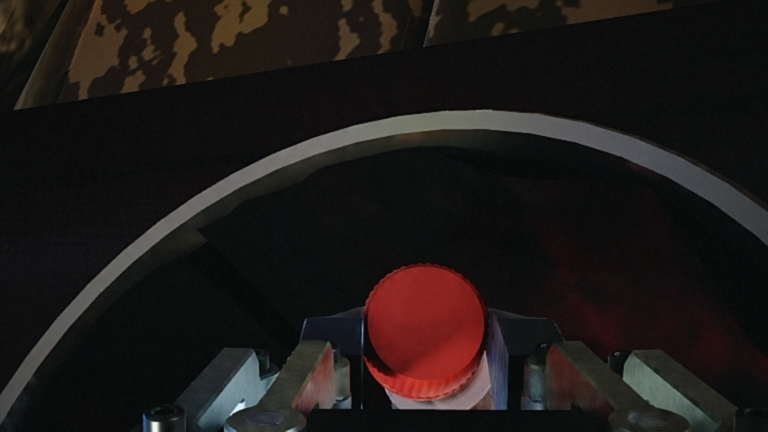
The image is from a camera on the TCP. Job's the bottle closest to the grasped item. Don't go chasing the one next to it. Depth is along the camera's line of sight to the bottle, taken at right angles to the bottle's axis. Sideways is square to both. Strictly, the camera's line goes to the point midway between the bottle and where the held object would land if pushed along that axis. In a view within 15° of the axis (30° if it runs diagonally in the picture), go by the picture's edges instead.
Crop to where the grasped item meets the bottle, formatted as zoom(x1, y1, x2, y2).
zoom(310, 192, 550, 432)
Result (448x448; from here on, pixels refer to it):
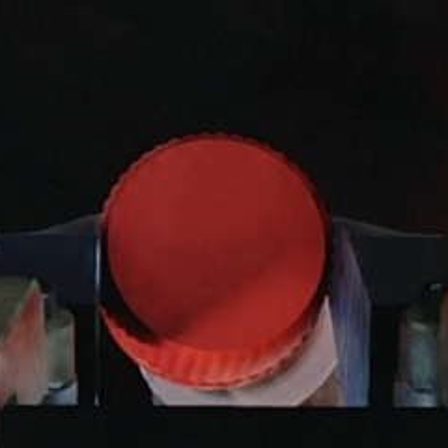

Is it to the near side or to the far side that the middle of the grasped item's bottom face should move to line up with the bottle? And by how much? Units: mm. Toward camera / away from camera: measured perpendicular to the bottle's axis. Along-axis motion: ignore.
far side, 0.3 mm

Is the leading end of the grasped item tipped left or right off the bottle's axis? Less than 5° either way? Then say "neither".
left

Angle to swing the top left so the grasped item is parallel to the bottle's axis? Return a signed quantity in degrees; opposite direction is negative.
11

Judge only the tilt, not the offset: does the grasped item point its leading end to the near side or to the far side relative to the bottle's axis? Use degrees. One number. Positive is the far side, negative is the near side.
25

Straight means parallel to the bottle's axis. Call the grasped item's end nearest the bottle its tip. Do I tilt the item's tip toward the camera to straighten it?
Yes.
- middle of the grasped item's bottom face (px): (208, 275)
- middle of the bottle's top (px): (239, 312)
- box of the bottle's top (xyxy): [132, 208, 350, 423]
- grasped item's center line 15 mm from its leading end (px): (215, 247)
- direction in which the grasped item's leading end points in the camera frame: [-0.02, 0.36, 0.93]
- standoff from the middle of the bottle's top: 12.3 mm
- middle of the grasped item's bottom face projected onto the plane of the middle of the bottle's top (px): (240, 313)
